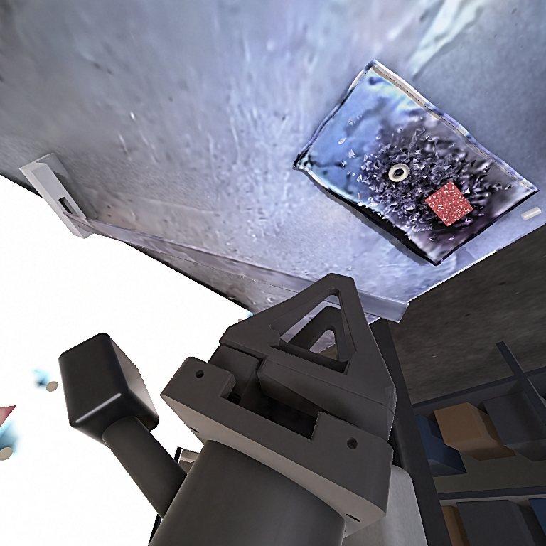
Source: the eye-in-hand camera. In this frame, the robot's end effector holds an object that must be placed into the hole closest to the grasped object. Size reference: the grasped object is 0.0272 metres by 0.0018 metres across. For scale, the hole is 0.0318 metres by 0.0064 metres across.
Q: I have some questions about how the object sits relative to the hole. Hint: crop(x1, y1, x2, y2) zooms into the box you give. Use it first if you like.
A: crop(30, 140, 140, 250)
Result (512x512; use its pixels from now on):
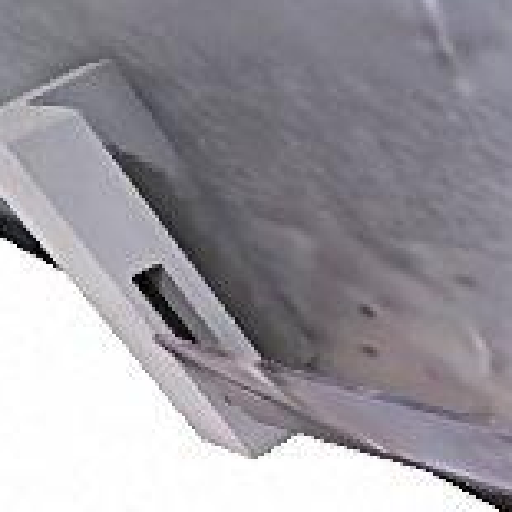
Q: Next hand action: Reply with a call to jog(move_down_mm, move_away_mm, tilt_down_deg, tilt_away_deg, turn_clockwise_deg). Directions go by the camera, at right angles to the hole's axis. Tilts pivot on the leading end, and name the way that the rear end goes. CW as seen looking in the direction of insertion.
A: jog(-7.8, -0.4, 2, -9, 16)
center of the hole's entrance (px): (196, 337)
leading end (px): (208, 379)
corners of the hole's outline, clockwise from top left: (129, 277), (159, 262), (258, 392), (231, 407)
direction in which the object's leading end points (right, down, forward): [-0.90, -0.24, 0.37]
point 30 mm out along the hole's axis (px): (261, 356)
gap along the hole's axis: 10.2 mm
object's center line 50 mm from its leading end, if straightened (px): (325, 418)
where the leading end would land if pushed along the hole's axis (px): (187, 372)
